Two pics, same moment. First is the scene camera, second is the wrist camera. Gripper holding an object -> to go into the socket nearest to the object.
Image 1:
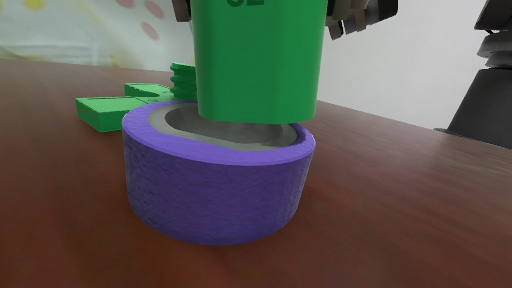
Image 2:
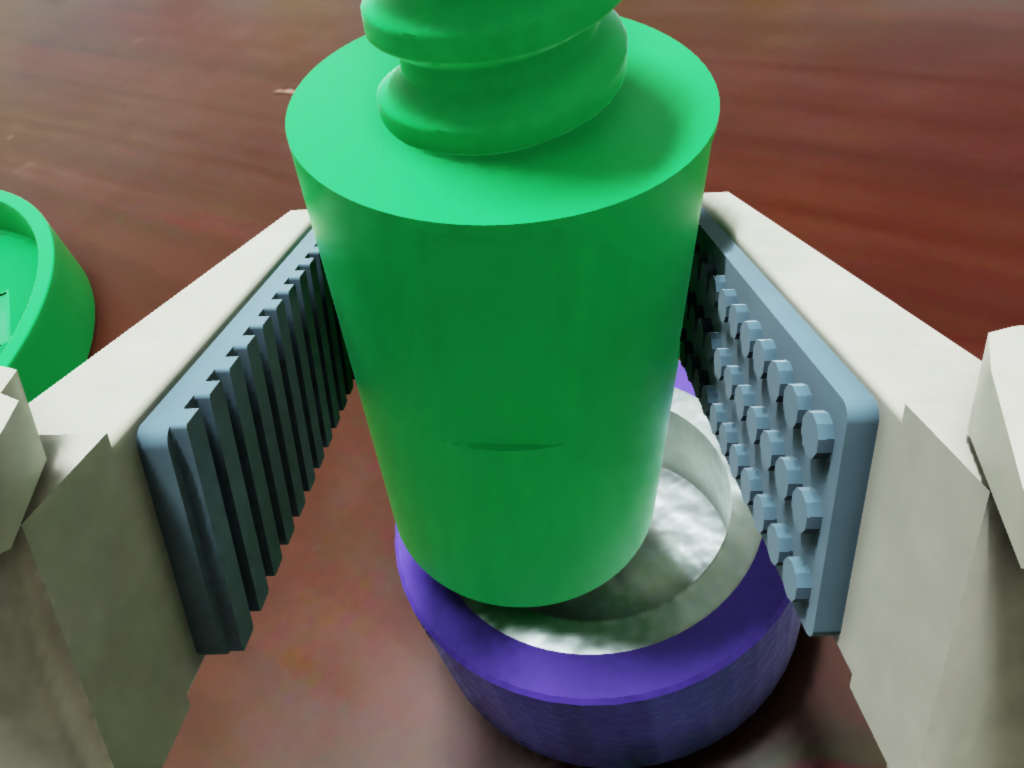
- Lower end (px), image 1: (256, 111)
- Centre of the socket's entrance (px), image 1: (227, 120)
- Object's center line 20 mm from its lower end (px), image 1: (257, 52)
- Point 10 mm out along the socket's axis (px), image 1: (230, 94)
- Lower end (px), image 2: (523, 485)
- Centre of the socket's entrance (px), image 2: (593, 496)
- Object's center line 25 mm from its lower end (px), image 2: (517, 381)
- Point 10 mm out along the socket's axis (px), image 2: (585, 458)
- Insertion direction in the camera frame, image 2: [0.19, 0.68, 0.71]
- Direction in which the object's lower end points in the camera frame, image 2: [0.04, 0.67, 0.74]
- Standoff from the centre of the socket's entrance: 6 mm
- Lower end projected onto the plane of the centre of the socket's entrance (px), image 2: (529, 505)
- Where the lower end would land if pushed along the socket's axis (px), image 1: (254, 125)
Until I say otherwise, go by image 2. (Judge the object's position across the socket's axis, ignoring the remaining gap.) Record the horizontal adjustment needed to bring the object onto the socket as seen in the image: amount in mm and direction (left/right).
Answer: 11 mm right
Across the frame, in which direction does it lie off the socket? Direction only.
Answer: left
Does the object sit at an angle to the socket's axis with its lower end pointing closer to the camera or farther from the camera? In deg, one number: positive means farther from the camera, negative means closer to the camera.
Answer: +3
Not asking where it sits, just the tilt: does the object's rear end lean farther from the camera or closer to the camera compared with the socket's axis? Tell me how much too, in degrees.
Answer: 3 degrees closer
